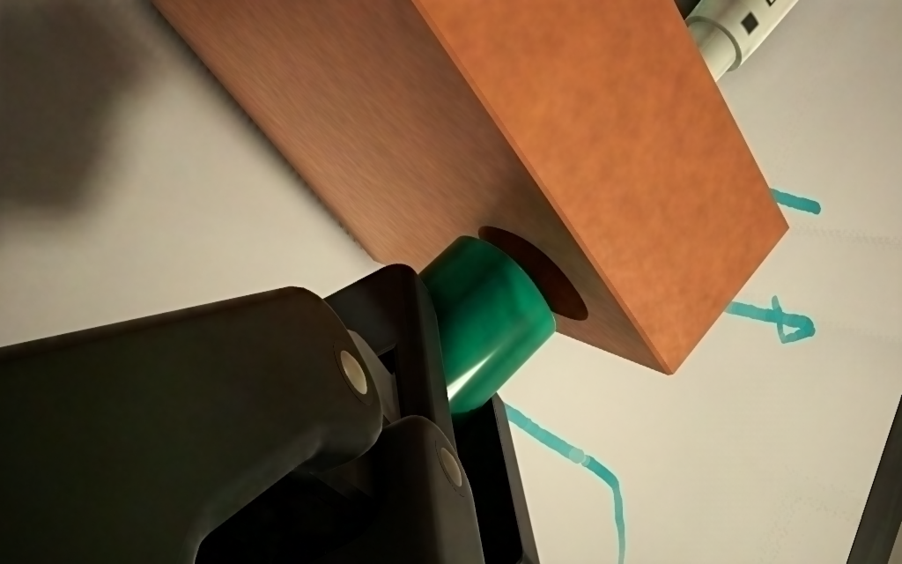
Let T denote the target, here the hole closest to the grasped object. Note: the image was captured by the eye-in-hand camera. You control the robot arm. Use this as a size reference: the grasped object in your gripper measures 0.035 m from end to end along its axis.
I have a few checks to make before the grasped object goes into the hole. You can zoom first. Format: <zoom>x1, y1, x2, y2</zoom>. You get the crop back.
<zoom>410, 170, 640, 400</zoom>
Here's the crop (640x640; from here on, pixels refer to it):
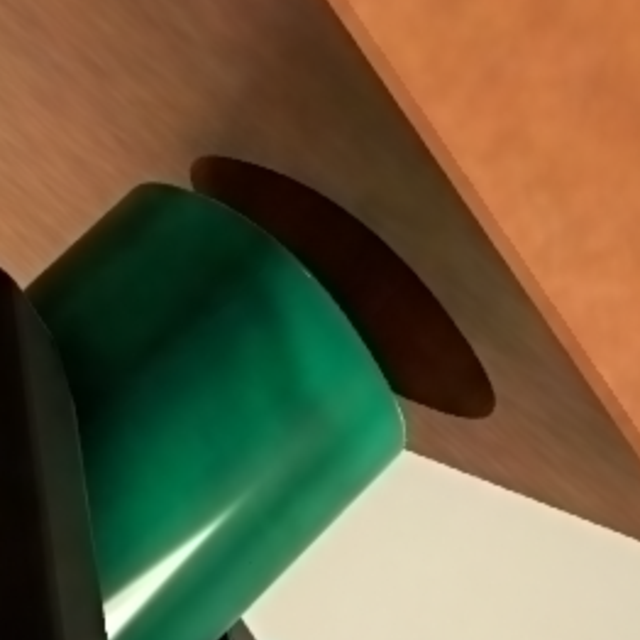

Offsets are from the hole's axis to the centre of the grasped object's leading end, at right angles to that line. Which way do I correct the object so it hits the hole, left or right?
right

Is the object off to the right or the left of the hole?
It's off to the left.

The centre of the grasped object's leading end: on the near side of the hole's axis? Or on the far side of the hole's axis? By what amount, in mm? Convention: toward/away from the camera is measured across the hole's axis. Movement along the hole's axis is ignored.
near side, 0.8 mm

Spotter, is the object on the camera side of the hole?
Yes

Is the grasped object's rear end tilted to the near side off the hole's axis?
yes

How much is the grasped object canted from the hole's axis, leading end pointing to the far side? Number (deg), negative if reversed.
+2

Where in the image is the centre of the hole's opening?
(339, 288)

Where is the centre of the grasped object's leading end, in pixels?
(269, 317)

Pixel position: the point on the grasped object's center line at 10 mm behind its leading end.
(134, 447)

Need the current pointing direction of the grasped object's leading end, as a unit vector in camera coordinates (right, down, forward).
[0.70, -0.66, 0.28]

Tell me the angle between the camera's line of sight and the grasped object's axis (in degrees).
72 deg

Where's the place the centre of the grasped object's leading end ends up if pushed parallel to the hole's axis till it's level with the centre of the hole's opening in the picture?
(317, 262)

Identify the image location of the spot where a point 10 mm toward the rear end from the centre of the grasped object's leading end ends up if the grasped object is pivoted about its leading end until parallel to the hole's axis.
(144, 459)
